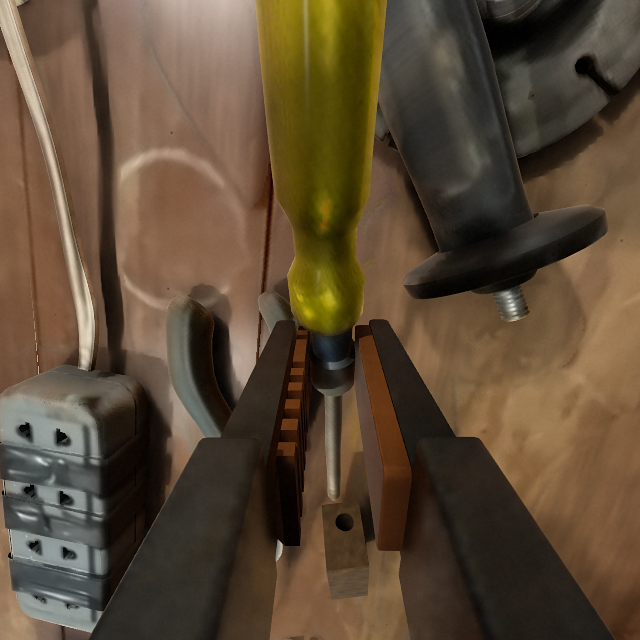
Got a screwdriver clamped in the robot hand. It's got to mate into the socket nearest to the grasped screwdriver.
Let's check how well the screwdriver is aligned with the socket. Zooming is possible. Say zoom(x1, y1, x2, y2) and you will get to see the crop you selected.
zoom(300, 450, 400, 550)
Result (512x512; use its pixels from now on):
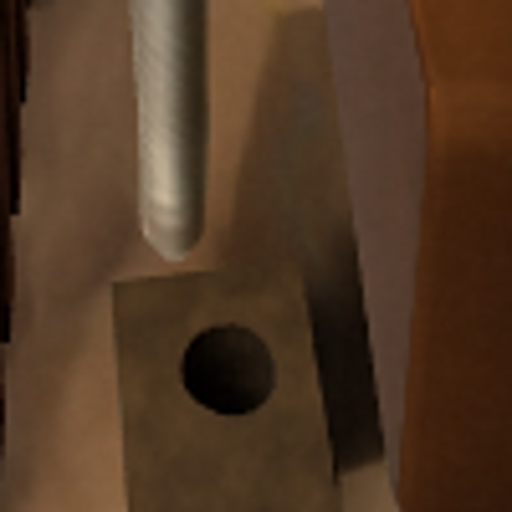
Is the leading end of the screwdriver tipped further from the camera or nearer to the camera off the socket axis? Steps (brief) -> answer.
If it were straight, the screwdriver would be seen about 23° from end-on
It's seen about 21° from end-on
Its back end leans 23 - 21 = 2° nearer to the camera, so its leading end points further from the camera
Answer: further
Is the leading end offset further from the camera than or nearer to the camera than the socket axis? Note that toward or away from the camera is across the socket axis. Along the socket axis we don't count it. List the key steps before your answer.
Leading end at [174, 250], socket at [228, 370]
Gap along the axis ≈ 7.0 mm
Pushed straight in, it lands at [178, 290]
Its miss has a component of 83.5 px further from the camera
Scale that way ≈ 14.18 px/mm
Offset = 83.5 / 14.18 = 5.9 mm
Answer: further
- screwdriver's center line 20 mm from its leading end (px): [176, 131]
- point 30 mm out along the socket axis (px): [216, 180]
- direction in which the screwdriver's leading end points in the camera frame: [0.02, 0.76, 0.65]
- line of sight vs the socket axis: 20 degrees
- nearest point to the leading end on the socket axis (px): [225, 331]
